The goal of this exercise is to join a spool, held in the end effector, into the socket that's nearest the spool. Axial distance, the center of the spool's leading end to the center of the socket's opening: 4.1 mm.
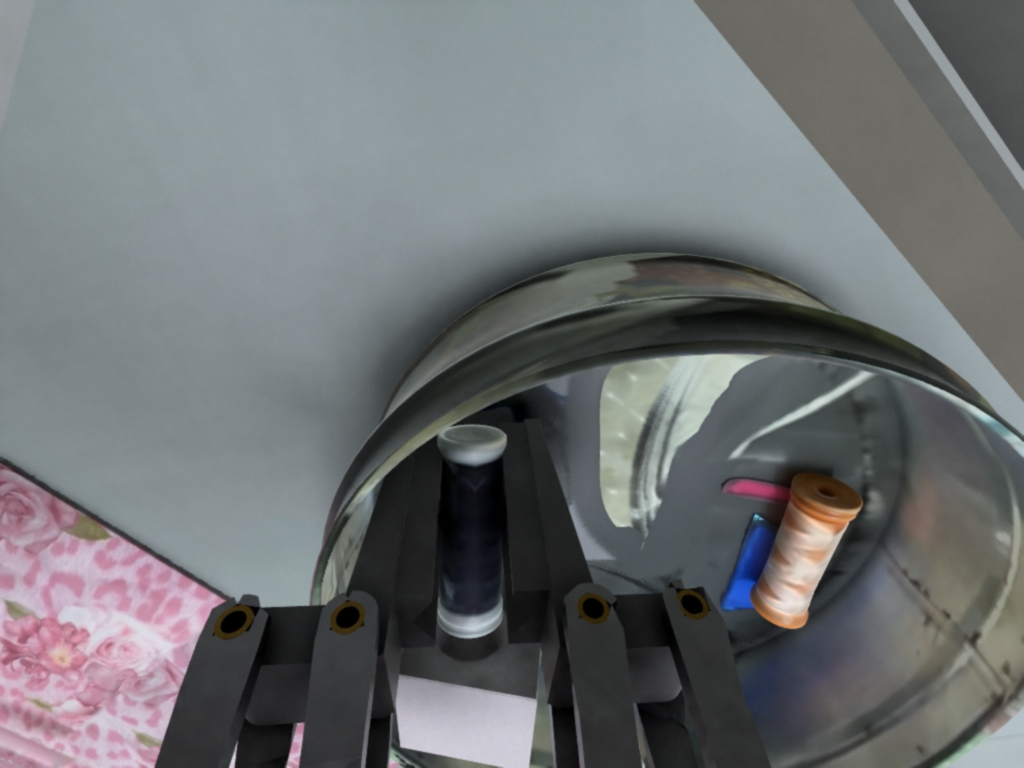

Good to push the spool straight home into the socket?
No. Tilt the spool's tail end 15.7° to the near side, pivoting on its leading end. Then push it straight in.

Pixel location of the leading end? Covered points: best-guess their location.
[470, 616]

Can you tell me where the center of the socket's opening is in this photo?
[470, 624]

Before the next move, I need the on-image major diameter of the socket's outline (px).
76 px

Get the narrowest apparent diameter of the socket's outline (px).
68 px

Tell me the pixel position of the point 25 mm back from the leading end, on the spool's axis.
[471, 541]

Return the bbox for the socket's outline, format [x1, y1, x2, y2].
[432, 592, 507, 661]

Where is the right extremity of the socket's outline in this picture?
[507, 623]

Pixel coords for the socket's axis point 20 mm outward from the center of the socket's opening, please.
[470, 579]

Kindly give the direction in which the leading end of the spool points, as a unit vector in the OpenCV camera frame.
[-0.03, 0.98, 0.19]

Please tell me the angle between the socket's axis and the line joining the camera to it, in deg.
35.5°

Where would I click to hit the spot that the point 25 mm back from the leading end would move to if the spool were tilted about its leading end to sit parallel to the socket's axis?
[470, 557]

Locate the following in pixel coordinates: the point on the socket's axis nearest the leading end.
[470, 615]

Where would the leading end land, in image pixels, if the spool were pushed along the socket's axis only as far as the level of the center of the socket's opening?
[470, 624]
